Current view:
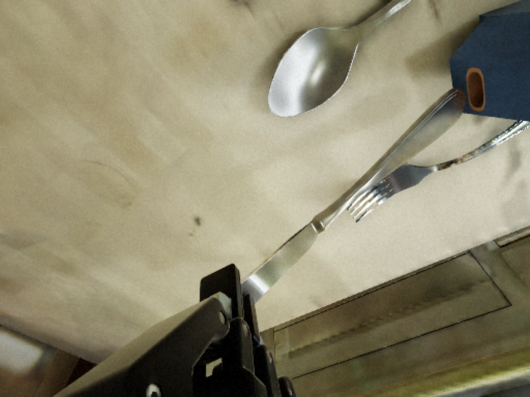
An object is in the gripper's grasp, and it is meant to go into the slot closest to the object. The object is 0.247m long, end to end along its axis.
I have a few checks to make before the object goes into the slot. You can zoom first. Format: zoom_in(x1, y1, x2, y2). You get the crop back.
zoom_in(340, 20, 510, 190)
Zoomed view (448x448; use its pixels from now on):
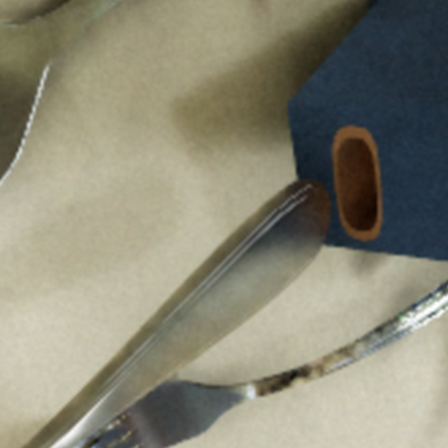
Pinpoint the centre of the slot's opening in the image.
(357, 186)
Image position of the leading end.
(323, 204)
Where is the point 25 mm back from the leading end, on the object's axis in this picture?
(246, 273)
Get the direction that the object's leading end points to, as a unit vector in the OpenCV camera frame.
[0.75, -0.65, 0.11]
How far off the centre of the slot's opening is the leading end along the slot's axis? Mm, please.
4.0 mm
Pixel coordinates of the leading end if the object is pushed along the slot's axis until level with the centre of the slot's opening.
(333, 192)
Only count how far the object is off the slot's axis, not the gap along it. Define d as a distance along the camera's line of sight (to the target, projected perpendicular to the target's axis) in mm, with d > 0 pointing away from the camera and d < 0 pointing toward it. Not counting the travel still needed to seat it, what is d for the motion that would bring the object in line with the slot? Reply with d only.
-4.8
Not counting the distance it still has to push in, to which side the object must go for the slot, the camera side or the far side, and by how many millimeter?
To the camera side, 4.8 mm.
